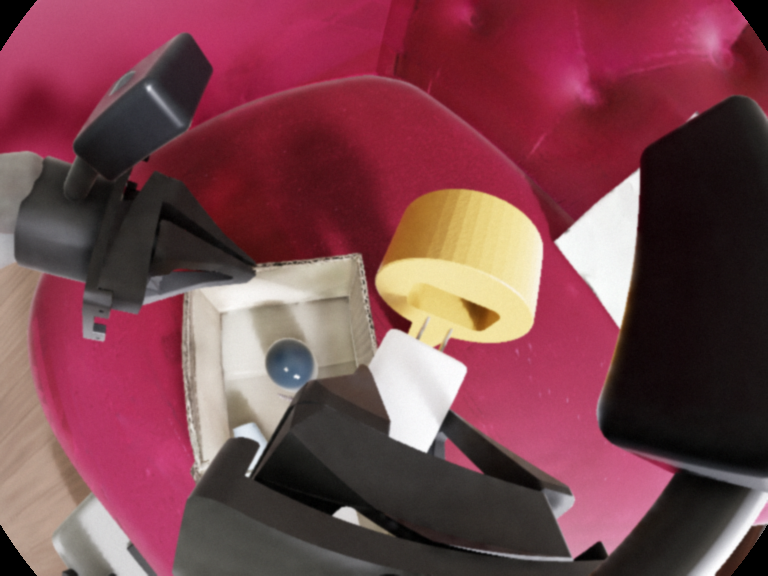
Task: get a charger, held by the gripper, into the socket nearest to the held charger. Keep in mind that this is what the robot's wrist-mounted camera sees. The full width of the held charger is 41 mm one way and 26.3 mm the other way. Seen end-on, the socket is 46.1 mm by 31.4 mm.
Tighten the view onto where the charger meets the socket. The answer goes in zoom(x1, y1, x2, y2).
zoom(370, 250, 590, 470)
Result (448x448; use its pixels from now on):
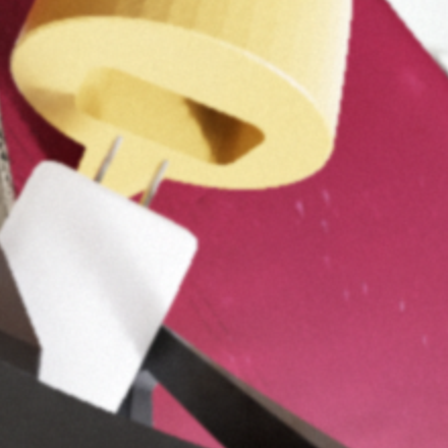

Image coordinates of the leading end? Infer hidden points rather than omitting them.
(141,150)

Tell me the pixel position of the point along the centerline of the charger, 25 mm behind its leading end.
(95,241)

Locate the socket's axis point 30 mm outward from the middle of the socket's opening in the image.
(130,232)

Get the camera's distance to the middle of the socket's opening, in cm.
15.9 cm

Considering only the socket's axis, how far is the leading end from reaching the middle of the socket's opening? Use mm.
10 mm

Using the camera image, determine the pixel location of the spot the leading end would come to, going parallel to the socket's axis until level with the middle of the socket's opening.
(152,115)

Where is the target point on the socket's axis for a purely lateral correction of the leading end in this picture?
(155,155)

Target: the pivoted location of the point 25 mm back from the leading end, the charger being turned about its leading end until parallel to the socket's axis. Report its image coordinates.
(108,246)

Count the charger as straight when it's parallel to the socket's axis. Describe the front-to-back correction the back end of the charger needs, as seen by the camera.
Leaning toward the camera

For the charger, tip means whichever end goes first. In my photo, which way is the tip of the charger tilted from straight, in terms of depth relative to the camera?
Toward the camera

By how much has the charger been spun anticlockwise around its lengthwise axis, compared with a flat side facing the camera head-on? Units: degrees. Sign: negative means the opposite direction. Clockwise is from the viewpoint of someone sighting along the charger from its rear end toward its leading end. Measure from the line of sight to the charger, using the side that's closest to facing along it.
-7.0

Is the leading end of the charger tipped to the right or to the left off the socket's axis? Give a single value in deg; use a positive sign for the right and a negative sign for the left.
7.4

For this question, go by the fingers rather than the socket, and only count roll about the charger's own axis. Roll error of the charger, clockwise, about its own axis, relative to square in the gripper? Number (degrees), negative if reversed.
-11.6
